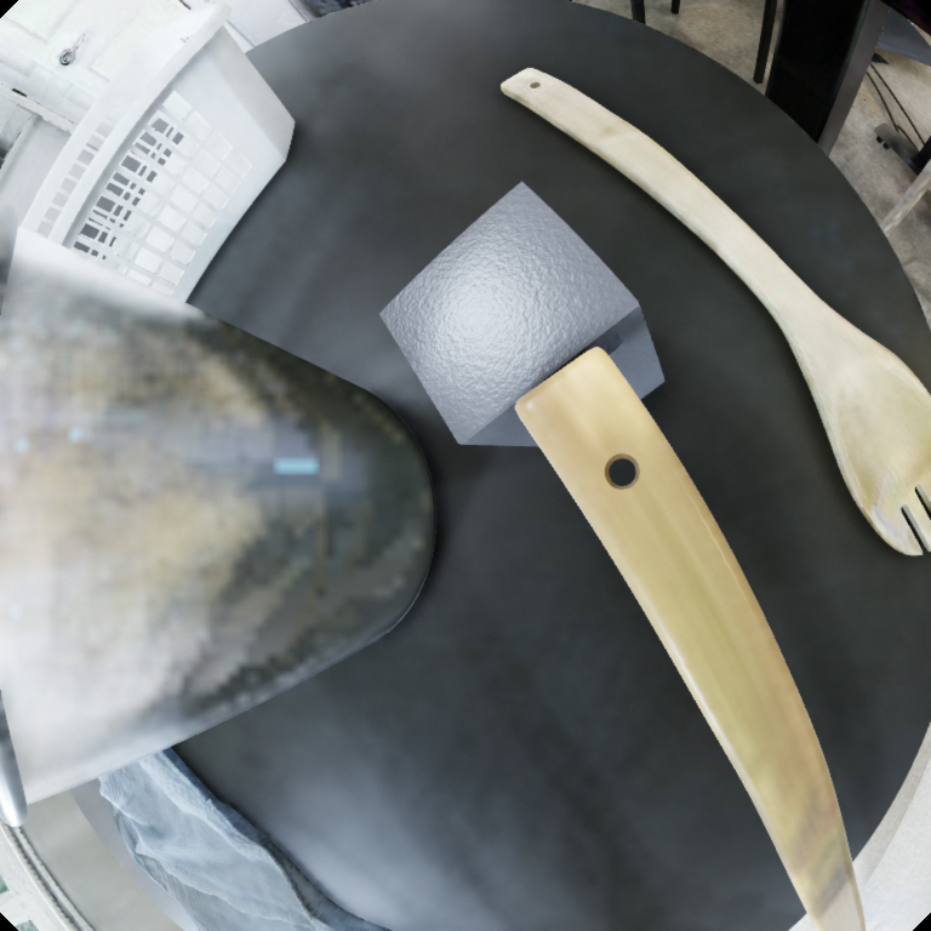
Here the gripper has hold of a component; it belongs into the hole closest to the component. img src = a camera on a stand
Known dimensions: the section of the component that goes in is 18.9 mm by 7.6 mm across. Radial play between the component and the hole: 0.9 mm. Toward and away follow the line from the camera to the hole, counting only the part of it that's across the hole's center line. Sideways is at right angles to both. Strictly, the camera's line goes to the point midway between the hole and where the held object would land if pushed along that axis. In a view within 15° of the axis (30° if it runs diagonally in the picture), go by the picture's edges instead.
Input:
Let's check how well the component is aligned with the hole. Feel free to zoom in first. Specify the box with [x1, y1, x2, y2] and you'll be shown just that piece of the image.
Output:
[400, 230, 840, 670]
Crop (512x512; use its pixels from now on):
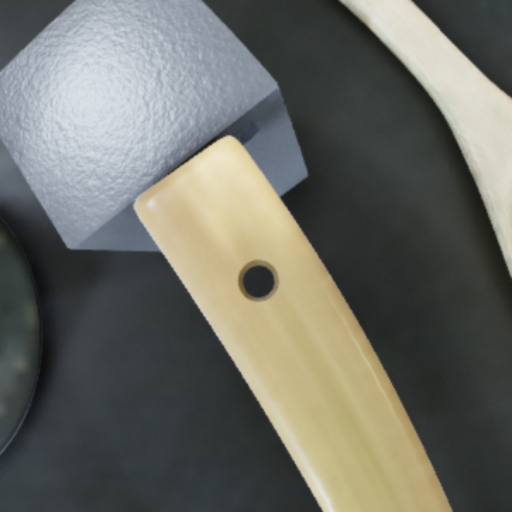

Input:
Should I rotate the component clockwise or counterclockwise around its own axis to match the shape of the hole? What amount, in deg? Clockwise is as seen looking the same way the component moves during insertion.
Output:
Counterclockwise, 8.7 degrees

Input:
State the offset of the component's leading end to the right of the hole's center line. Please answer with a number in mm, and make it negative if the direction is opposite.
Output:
-4.6

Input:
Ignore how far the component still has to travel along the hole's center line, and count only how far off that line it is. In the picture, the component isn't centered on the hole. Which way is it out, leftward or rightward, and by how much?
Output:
Leftward, 4.6 mm
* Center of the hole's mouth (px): [211, 160]
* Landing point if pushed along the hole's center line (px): [177, 162]
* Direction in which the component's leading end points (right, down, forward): [-0.50, -0.83, 0.23]
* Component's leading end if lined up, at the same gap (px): [214, 165]
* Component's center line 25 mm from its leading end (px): [276, 310]
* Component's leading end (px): [181, 168]

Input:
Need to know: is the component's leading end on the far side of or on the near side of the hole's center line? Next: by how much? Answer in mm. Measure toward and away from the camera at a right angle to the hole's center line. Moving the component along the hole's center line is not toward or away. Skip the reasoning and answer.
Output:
Near side, 9.6 mm

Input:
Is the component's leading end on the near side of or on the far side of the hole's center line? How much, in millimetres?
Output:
Near side, 9.6 mm
